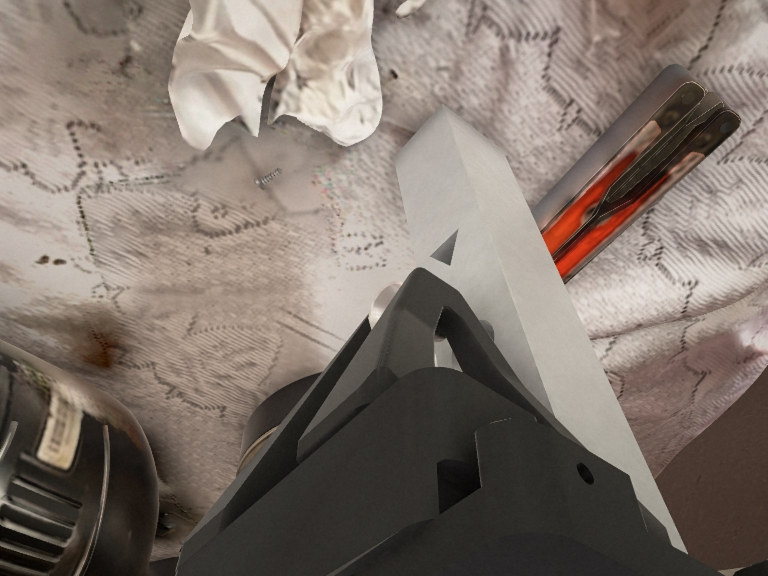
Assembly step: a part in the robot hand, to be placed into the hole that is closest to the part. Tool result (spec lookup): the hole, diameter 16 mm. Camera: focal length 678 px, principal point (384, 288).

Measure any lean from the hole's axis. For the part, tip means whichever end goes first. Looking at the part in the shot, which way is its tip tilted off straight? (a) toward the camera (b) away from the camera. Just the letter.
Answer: b

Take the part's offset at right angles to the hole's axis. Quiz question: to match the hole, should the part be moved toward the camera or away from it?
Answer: Away from it

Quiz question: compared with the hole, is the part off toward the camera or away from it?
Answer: Toward it

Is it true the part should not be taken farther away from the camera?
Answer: No

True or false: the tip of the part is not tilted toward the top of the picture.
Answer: False
